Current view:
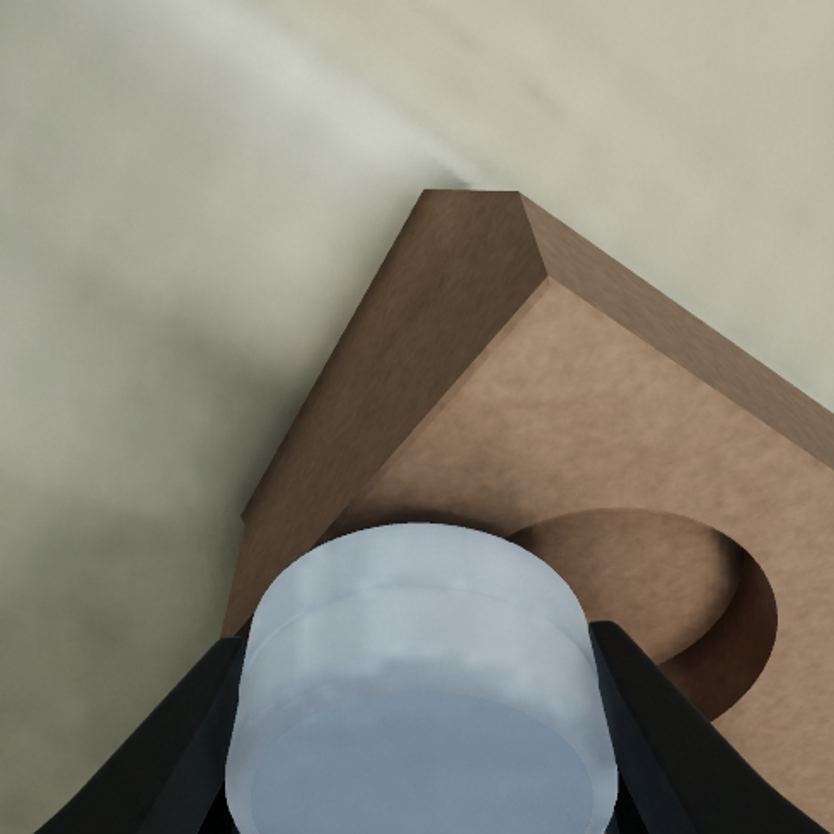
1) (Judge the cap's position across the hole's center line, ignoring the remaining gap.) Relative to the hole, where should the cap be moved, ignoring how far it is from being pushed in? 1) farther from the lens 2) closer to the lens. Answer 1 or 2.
1
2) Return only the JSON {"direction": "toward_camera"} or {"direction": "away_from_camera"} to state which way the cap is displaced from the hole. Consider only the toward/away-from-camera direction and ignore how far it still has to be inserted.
{"direction": "toward_camera"}
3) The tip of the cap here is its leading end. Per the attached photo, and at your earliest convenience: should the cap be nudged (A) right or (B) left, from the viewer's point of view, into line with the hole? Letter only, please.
A
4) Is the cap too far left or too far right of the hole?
left
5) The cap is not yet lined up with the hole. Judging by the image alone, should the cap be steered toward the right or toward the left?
Toward the right
